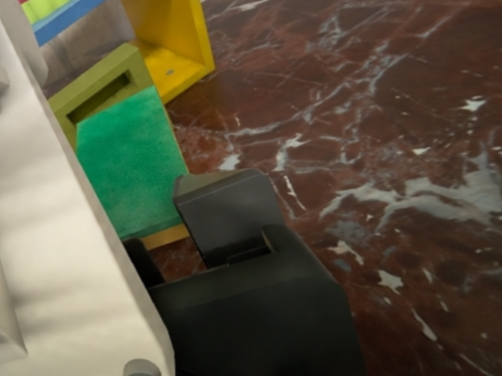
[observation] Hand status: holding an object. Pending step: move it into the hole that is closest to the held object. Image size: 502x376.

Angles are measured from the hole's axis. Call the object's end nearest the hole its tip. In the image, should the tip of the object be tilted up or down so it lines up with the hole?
down
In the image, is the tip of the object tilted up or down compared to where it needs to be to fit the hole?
up
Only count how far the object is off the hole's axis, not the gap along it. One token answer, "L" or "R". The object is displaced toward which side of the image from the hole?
R
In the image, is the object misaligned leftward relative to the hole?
No
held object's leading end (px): (120, 114)
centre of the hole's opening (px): (103, 101)
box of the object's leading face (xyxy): [77, 84, 163, 140]
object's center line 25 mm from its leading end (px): (123, 133)
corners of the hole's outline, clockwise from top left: (64, 115), (128, 68), (139, 88), (79, 133)
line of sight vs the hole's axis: 28°
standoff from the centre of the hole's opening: 3.31 cm
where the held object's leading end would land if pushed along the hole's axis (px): (105, 100)
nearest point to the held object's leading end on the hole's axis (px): (117, 115)
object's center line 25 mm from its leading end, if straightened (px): (133, 127)
